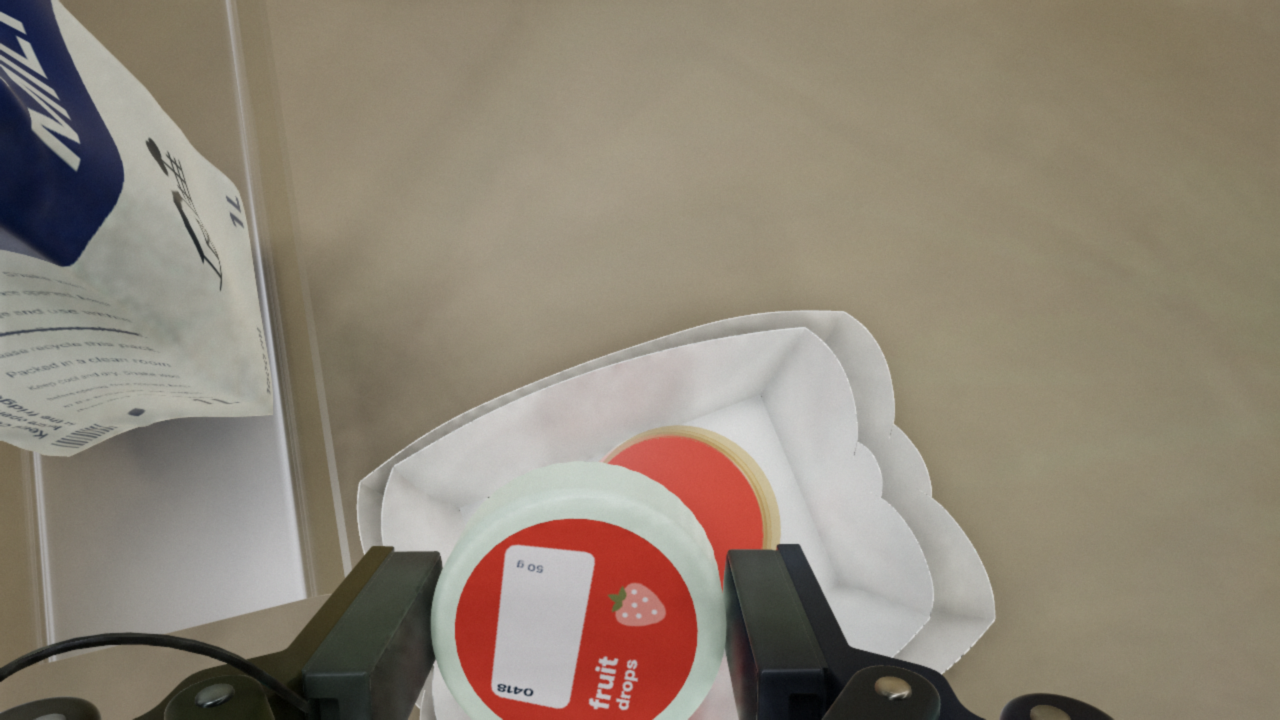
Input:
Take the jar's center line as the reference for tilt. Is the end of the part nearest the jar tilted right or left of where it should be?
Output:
right
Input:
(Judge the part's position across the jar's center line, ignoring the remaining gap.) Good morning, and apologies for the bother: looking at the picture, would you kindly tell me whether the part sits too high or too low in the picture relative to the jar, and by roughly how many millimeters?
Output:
Too low, by 14.2 mm
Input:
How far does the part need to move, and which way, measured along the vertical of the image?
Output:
14.2 mm toward the top
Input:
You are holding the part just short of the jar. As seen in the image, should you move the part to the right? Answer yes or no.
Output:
Yes
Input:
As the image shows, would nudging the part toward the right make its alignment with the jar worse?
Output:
No
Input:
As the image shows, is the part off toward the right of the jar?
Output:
No
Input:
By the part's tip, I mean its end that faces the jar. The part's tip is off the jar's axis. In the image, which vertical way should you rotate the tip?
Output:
Down
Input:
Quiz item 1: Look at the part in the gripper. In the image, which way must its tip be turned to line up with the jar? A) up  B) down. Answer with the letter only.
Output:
B
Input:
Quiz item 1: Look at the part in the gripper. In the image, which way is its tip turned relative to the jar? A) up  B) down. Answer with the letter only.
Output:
A
